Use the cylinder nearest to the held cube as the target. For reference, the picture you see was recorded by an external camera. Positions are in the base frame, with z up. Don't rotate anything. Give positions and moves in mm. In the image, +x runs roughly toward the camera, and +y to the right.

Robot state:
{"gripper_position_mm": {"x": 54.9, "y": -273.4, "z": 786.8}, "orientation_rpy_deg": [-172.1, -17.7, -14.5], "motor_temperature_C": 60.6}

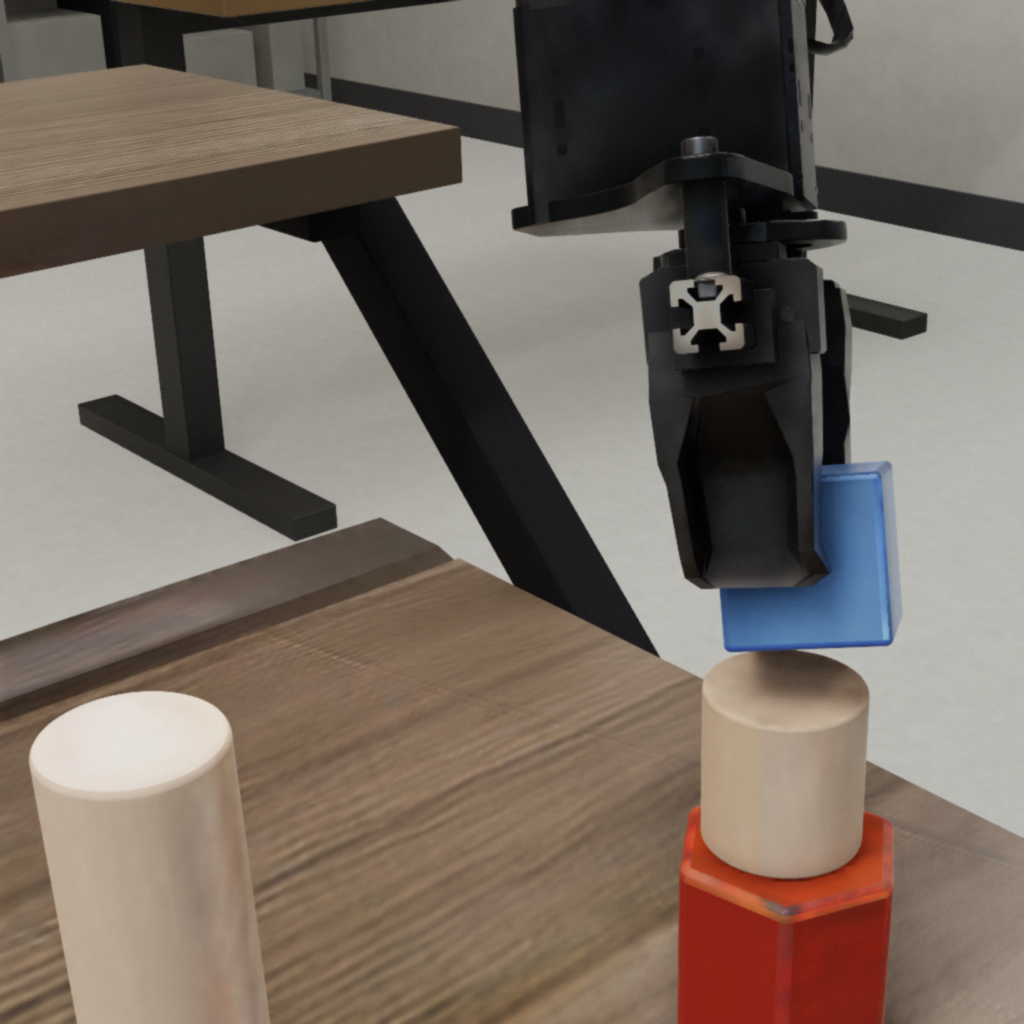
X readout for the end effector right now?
54.9 mm
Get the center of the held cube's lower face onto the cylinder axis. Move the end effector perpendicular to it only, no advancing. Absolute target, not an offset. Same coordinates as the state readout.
{"x": 58.0, "y": -278.9, "z": 786.8}
